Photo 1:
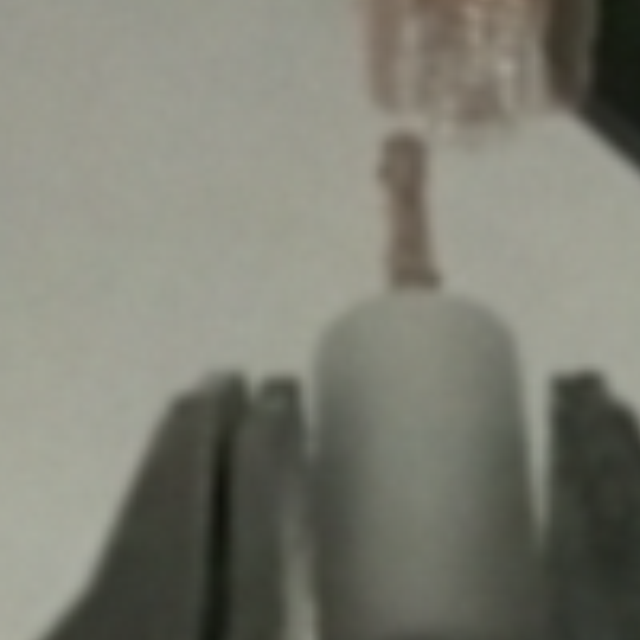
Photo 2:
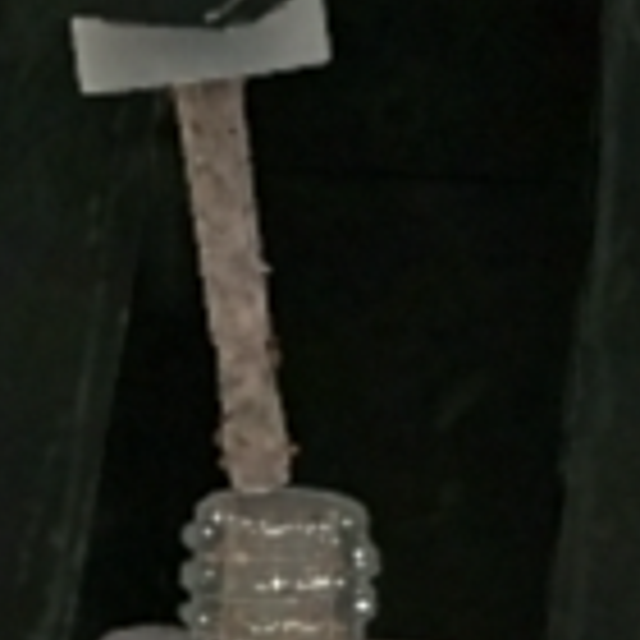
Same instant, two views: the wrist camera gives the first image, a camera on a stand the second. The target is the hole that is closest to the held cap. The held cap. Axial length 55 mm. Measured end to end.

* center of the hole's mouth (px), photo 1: [470, 121]
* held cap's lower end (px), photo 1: [402, 144]
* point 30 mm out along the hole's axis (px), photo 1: [457, 438]
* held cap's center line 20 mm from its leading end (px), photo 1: [412, 319]
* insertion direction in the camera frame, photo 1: [0.05, -0.79, 0.61]
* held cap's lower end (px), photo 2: [267, 492]
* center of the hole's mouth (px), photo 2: [281, 509]
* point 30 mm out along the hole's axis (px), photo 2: [292, 21]
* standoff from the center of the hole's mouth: 2 mm
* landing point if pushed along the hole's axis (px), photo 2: [266, 532]
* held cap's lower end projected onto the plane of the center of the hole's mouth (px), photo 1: [403, 121]

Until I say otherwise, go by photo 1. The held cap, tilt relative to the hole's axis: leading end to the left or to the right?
left

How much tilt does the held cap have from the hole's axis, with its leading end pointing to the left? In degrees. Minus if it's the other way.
5

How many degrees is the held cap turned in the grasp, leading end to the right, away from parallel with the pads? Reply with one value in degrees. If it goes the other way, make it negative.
-1

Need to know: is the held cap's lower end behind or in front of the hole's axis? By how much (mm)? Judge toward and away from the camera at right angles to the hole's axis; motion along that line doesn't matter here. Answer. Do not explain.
0 mm

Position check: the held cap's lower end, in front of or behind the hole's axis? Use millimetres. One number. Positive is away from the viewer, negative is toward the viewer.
0

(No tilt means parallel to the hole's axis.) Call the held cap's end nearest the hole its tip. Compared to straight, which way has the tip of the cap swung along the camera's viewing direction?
Away from the camera

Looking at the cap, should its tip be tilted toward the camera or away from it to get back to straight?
toward

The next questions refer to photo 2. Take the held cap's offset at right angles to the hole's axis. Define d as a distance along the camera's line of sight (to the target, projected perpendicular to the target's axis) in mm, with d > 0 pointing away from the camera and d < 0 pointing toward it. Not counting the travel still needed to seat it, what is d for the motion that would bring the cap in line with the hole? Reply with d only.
5
